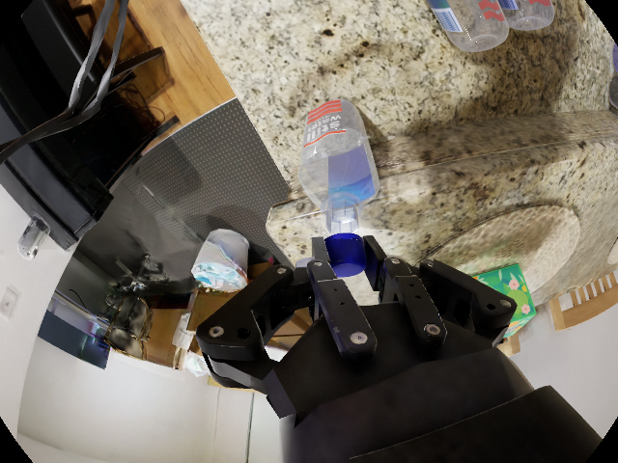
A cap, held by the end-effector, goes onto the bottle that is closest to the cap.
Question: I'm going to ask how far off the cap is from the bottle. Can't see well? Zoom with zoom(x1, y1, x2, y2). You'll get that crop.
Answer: zoom(300, 180, 400, 280)
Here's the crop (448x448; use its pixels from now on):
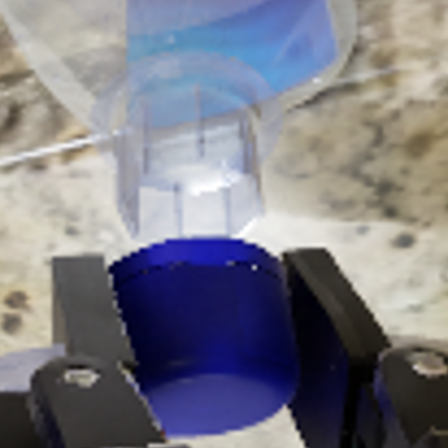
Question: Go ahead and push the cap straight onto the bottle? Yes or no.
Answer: No. Tilt the cap's rear end 4 degrees left and 9 degrees closer to the camera, pivoting on its leading end. Move the cap 2.9 mm closer to the camera. Then slide it straight on.
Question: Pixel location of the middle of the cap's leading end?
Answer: (190, 284)
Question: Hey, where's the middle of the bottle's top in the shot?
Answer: (190, 209)
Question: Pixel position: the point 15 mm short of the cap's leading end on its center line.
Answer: (199, 374)
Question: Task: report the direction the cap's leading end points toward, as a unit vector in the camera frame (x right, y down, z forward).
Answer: [-0.03, -0.85, 0.52]
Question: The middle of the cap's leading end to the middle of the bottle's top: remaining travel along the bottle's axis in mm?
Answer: 12.7 mm
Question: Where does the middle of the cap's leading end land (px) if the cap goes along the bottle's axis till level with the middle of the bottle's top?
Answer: (187, 221)
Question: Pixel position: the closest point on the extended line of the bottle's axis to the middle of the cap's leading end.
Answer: (193, 272)
